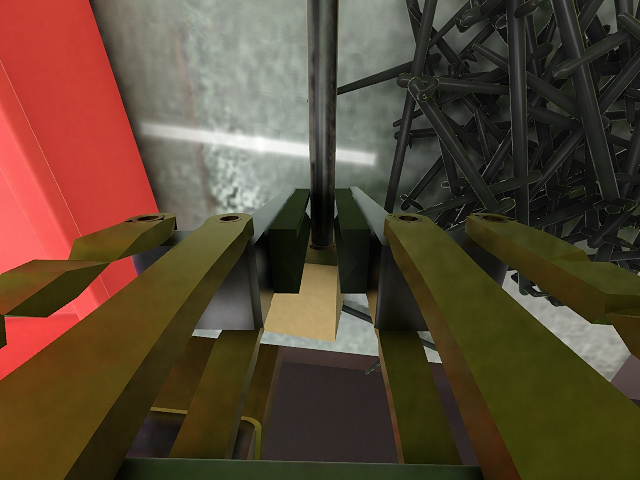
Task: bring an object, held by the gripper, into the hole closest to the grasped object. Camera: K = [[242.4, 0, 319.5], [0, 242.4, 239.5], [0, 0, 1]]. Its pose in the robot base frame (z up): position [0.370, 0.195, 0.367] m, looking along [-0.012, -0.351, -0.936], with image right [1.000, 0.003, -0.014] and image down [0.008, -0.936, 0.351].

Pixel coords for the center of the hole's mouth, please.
(322, 246)

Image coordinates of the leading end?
(322, 244)

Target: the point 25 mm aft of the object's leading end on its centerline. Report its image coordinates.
(322, 200)

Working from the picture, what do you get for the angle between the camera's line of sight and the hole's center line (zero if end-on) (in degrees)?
68

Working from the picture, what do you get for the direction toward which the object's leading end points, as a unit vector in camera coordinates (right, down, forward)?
[0.00, 0.91, 0.41]

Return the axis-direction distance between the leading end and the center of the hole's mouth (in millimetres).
2.0

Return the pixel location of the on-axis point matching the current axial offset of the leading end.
(322, 243)

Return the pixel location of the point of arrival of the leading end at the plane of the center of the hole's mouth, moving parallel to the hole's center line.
(322, 247)

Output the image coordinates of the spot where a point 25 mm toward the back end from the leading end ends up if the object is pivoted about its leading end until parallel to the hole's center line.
(322, 199)

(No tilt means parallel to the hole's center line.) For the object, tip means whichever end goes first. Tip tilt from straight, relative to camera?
3° away from the camera.

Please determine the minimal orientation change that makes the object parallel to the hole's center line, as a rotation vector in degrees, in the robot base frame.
[-3, 0, 0]

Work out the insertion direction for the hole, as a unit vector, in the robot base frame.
[0.00, -1.00, 0.00]

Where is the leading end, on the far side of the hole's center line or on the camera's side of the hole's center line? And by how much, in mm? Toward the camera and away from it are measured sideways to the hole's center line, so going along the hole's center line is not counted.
1.5 mm to the camera's side

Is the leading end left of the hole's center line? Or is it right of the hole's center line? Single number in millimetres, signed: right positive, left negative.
0.1

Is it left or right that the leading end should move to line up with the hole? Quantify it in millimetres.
0.1 mm left

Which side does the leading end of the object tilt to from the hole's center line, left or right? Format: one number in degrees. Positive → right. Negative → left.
0

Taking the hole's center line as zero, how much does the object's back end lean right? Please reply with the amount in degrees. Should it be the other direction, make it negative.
0

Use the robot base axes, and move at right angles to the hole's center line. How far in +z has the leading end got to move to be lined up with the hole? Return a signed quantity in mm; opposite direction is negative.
-1.5

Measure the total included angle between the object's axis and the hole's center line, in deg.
3
